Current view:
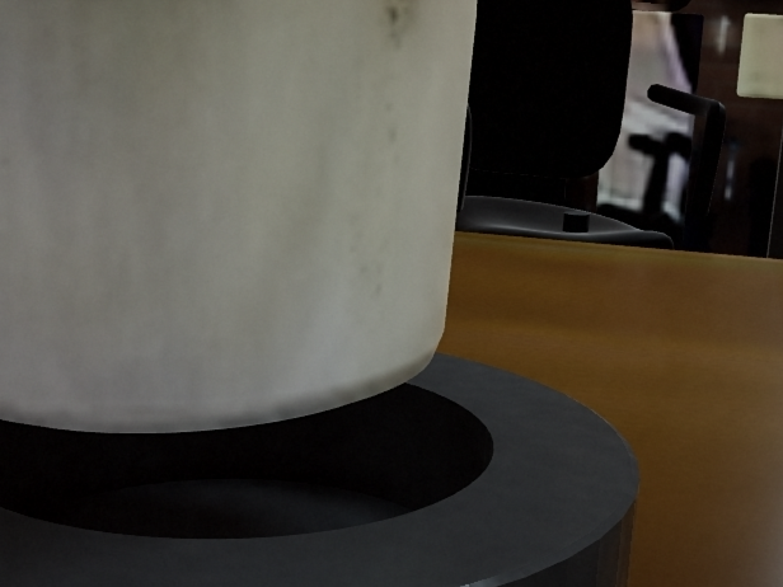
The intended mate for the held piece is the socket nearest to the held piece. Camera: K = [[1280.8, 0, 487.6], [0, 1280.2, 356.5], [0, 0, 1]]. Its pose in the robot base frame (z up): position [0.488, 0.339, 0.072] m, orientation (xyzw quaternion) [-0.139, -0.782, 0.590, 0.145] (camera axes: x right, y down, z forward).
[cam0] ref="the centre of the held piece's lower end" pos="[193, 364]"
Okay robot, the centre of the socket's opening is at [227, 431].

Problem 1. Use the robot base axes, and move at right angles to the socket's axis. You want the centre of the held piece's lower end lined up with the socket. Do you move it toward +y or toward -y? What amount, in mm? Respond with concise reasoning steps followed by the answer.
Move to the right ≈ 4.6 mm, along [-0.98, 0.20, 0.00]
Move further from the camera ≈ 0.4 mm, along [-0.20, -0.98, 0.00]
y: 4.6 × 0.2 + 0.4 × -0.98 = 0.5 mm
Answer: 0.5 mm +y
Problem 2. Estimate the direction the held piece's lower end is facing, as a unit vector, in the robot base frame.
[-0.06, 0.02, -1.00]
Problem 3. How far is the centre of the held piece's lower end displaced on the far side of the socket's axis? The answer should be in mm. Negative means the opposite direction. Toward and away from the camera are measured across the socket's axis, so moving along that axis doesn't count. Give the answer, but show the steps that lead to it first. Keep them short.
Lower end at [193, 364], socket at [227, 431]
Gap along the axis ≈ 9.8 mm
Pushed straight in, it lands at [193, 432]
Its miss has a component of 0.8 px nearer to the camera
Scale that way ≈ 2.35 px/mm
Offset = 0.8 / 2.35 = 0.3 mm
Answer: -0.3
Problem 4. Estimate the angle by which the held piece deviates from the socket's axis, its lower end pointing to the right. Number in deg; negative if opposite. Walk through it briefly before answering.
Lower end at [193, 364]
30 mm back along its center line: [179, 140]
If it were straight, that would be at [194, 141]
The difference has a component of 15.1 px to the left
At about 7.95 px/mm, that's 15.1 / 7.95 = 1.9 mm
Its rear end leans asin(1.9 / 30) = 4° that way, so its lower end points to the right
Answer: 4
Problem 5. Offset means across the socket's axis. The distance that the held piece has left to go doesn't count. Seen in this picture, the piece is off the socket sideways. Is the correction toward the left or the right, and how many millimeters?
Toward the right, 4.6 mm
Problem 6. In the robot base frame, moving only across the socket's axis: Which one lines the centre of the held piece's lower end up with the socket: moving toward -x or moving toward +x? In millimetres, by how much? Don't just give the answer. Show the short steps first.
Move to the right ≈ 4.6 mm, along [-0.98, 0.20, 0.00]
Move further from the camera ≈ 0.4 mm, along [-0.20, -0.98, 0.00]
x: 4.6 × -0.98 + 0.4 × -0.2 = -4.6 mm
Answer: 4.6 mm -x
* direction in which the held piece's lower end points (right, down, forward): [0.00, 0.96, 0.27]
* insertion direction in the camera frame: [-0.06, 0.96, 0.26]
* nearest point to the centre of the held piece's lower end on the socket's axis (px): [228, 363]
